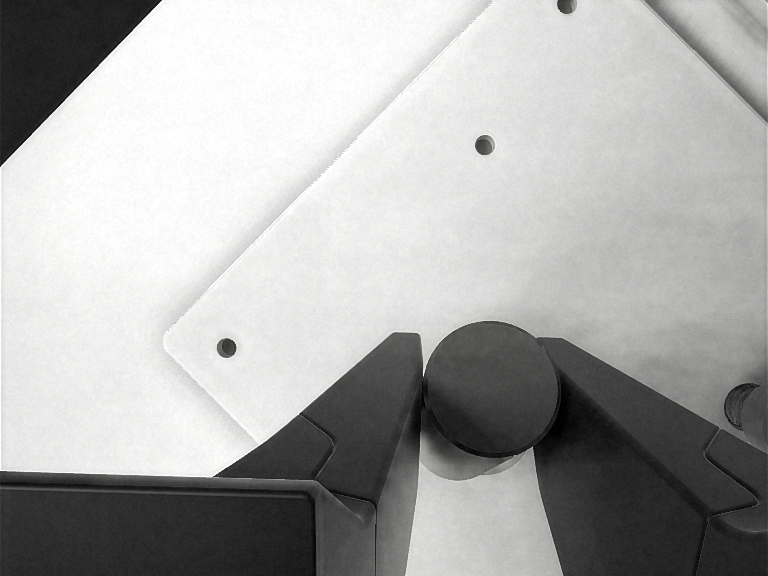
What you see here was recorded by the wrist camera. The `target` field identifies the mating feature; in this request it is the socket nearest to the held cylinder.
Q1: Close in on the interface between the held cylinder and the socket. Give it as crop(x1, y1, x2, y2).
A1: crop(260, 266, 570, 576)
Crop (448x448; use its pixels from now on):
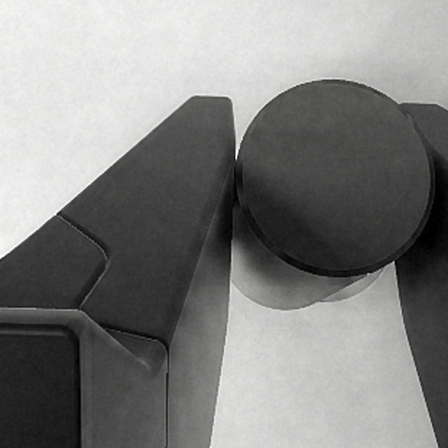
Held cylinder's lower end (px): (284,242)
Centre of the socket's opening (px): (325,235)
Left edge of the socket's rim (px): (259,235)
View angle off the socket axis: 12.8°
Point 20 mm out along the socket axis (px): (345,271)
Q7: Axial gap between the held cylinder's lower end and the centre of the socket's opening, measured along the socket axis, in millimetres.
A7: Hard to tell when looking along the axis: probably 0 to 16 mm. A look from the side would settle it.
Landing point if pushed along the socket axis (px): (279,229)
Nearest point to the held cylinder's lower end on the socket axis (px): (333,249)
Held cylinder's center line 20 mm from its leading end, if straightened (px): (298,281)
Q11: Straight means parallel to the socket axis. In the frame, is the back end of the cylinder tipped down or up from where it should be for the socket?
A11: up
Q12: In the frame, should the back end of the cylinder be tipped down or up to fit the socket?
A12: down
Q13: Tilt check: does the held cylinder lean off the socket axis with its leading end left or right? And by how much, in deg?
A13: Left, 0.8°
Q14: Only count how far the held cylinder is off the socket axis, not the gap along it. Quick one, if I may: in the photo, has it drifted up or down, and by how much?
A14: Up, 0.8 mm
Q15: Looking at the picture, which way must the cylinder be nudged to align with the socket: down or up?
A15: Down
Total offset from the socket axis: 6.1 mm
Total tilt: 17.9°
